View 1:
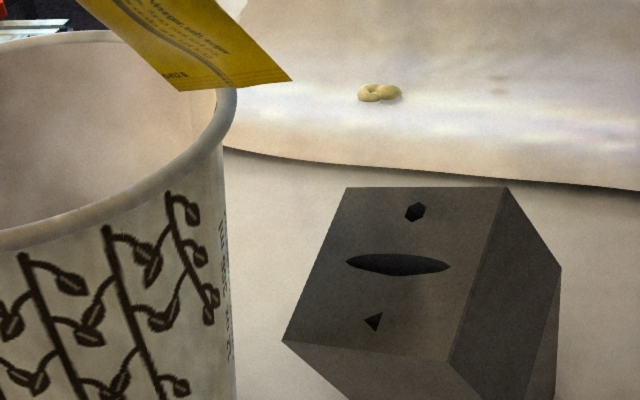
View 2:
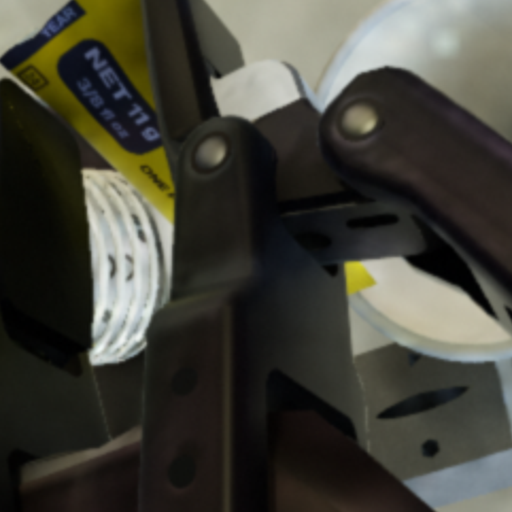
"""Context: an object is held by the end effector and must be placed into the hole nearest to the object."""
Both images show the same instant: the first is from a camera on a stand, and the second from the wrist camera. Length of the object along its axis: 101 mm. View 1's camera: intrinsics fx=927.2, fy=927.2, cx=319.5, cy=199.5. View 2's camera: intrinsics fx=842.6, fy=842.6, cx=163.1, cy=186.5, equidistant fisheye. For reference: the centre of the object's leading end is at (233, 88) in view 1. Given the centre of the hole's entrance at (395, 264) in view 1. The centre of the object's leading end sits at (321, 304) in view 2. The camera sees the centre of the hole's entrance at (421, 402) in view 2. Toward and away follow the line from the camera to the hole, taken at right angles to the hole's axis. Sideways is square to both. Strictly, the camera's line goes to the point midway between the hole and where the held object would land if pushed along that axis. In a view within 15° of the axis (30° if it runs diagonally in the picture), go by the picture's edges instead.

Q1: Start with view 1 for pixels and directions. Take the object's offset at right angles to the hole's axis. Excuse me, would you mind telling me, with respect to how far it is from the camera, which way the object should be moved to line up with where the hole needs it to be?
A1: Farther from the camera

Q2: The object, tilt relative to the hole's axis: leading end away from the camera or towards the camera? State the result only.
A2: away

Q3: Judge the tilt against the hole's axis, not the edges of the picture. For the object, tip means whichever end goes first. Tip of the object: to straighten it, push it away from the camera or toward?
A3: Toward

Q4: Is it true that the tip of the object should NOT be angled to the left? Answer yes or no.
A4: no

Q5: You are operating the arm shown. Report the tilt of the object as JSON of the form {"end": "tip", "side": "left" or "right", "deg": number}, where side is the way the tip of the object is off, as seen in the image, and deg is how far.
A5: {"end": "tip", "side": "right", "deg": 3}
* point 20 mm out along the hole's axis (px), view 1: (353, 218)
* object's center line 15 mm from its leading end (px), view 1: (181, 38)
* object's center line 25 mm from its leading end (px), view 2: (272, 249)
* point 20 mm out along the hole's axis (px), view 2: (400, 379)
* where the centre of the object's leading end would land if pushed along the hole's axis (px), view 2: (412, 397)
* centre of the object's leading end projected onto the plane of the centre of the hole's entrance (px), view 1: (400, 274)

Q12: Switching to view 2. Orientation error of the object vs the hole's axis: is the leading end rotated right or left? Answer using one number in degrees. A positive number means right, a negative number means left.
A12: 1
